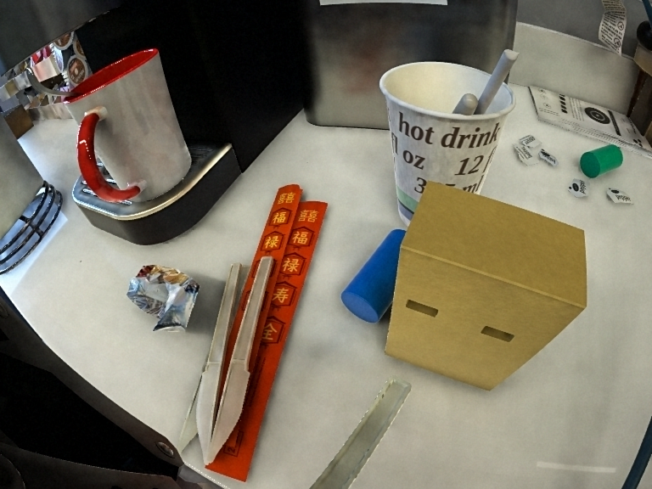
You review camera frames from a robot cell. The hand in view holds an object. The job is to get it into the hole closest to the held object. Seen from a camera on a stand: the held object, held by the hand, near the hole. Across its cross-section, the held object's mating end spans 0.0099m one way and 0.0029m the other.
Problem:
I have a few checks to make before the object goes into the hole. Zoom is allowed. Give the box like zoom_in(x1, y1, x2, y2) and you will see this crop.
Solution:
zoom_in(270, 220, 530, 480)
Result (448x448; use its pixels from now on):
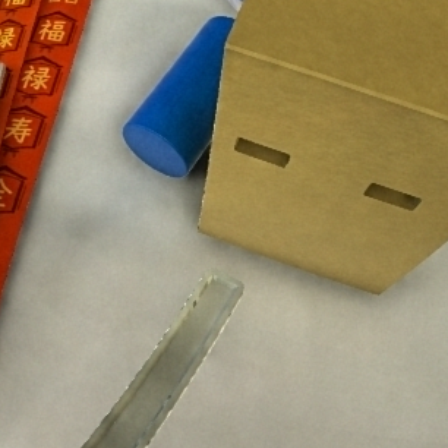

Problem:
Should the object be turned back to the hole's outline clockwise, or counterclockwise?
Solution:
clockwise

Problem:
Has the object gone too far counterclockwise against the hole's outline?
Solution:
Yes

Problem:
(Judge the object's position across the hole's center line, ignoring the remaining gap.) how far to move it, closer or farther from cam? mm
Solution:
farther, 3.6 mm

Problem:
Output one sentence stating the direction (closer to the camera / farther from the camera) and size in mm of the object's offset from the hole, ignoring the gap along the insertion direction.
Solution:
The object is 3.6 mm closer to the camera.

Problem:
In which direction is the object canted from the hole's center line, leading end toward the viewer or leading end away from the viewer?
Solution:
away

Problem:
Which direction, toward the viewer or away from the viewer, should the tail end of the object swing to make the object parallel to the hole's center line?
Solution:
away

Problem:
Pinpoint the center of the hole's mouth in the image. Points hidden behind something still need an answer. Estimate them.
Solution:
(261,152)

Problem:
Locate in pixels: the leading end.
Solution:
(228,277)

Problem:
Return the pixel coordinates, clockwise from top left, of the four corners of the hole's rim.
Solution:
(236,136), (291,155), (285,168), (233,150)

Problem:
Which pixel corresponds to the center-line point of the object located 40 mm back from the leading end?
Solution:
(125,432)

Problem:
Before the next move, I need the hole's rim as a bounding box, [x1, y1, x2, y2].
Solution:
[233, 136, 291, 168]

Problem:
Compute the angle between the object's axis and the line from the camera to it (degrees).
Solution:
72°

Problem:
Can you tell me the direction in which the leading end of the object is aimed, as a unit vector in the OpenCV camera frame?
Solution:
[0.57, -0.65, 0.50]

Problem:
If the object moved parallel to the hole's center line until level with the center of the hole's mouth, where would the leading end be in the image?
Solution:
(277,150)

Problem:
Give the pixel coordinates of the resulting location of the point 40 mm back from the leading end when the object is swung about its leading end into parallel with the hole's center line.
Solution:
(149,445)

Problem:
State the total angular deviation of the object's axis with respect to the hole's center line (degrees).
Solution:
8°
